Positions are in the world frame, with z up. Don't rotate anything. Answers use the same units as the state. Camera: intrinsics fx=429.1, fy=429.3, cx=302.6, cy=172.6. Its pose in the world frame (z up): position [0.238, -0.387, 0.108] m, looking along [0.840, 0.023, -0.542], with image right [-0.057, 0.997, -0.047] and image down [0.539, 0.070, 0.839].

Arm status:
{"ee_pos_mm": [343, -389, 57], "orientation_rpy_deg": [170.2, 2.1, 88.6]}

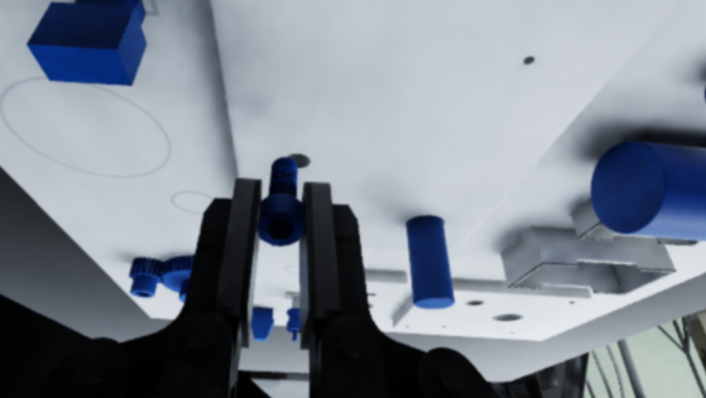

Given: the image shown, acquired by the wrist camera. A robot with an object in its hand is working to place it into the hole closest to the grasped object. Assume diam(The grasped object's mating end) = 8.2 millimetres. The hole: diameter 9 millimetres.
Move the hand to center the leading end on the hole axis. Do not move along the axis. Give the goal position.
[358, -385, 57]
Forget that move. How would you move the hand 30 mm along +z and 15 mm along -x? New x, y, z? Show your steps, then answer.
Now at [343, -389, 57]
Move by [-15, 0, 30]
x: 343 - 15 = 328
y: -389 + 0 = -389
z: 57 + 30 = 87
=> [328, -389, 87]
